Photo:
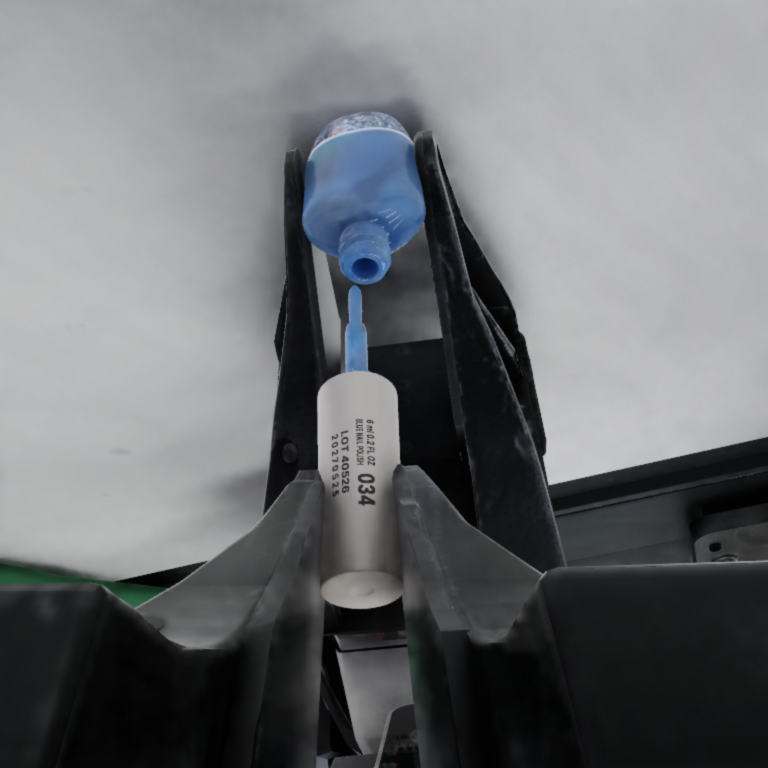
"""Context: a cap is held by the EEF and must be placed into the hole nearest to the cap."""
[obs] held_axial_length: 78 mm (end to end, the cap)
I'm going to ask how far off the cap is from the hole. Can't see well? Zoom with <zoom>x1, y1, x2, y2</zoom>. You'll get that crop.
<zoom>280, 260, 420, 400</zoom>
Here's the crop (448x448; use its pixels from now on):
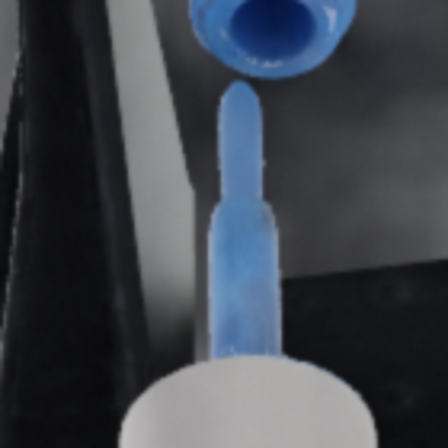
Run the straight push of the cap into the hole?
Not yet. Move the cap 3 mm right and 2 mm closer to the camera. Then slide it straight in.
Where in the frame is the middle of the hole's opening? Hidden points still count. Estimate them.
(272, 27)
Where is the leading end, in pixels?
(239, 88)
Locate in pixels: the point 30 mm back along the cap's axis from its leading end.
(246, 390)
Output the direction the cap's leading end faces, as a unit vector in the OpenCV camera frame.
[-0.04, -0.75, 0.66]
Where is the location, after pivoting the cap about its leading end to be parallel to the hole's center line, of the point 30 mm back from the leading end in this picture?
(248, 398)
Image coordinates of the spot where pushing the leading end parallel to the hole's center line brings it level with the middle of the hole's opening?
(238, 48)
